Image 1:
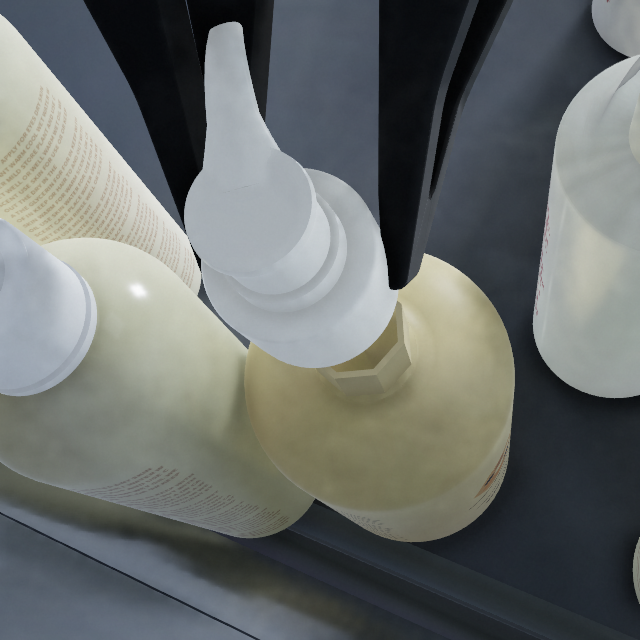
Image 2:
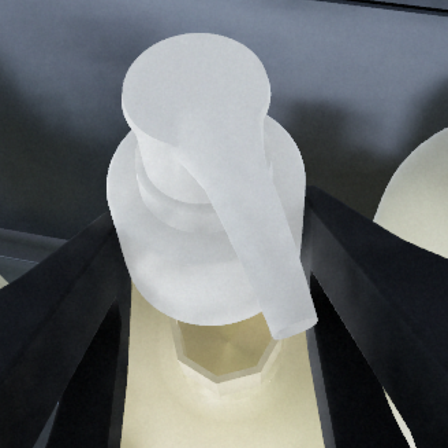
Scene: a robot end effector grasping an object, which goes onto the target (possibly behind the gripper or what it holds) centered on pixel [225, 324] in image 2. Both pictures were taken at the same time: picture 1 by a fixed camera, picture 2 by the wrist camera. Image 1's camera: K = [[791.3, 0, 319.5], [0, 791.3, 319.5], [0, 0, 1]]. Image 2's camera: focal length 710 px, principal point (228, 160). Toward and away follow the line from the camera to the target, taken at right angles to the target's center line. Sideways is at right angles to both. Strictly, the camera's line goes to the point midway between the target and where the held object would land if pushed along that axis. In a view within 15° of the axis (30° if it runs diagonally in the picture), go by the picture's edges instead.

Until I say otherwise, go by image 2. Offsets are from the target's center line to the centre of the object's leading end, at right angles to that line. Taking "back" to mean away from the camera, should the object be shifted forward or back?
forward
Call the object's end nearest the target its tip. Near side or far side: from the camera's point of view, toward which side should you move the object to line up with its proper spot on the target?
Near side
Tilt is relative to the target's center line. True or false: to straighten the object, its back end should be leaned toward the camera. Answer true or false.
true
